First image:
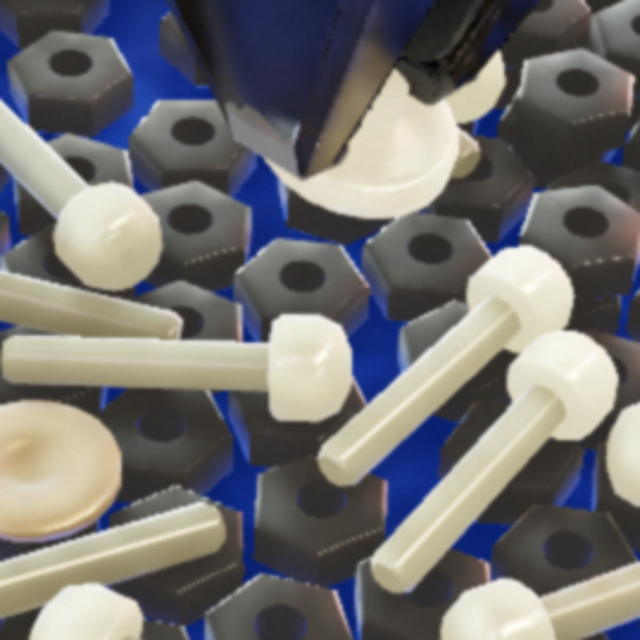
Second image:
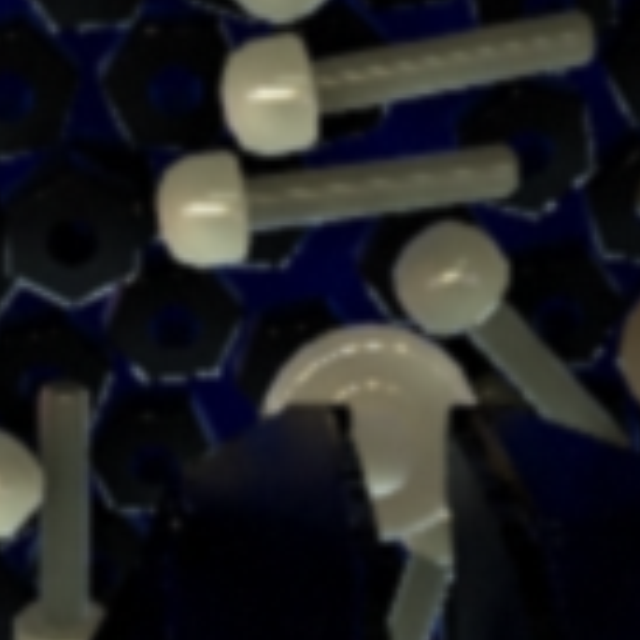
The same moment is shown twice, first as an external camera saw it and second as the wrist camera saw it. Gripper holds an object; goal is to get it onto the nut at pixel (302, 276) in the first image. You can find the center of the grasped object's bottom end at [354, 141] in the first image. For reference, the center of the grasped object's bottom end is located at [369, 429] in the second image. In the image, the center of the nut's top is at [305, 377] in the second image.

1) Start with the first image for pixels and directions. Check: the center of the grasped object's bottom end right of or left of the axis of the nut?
right

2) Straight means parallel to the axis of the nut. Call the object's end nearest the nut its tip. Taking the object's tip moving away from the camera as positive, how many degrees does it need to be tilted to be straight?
-5.8°

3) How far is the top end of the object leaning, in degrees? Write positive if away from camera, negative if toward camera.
-5.8°

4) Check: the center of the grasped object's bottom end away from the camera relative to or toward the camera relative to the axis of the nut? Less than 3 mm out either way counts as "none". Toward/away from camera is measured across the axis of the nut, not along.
toward

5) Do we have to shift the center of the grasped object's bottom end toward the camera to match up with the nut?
no

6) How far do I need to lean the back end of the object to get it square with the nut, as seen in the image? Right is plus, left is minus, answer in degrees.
-11.1°

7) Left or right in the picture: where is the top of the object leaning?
Right

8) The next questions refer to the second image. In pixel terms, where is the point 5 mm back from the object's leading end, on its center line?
[376, 460]

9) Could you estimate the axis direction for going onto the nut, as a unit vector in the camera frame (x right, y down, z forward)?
[-0.04, -0.53, 0.85]

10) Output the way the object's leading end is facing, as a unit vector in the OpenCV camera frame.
[0.02, -0.34, 0.94]

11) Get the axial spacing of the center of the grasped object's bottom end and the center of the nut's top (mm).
15.1 mm

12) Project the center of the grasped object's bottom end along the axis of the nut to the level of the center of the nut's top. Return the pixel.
[337, 301]

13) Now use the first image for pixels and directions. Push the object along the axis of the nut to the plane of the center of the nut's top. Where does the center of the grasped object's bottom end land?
[340, 331]

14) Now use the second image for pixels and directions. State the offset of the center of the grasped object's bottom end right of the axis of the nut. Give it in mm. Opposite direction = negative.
2.9

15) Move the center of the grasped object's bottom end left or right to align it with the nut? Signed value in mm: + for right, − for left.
-2.9
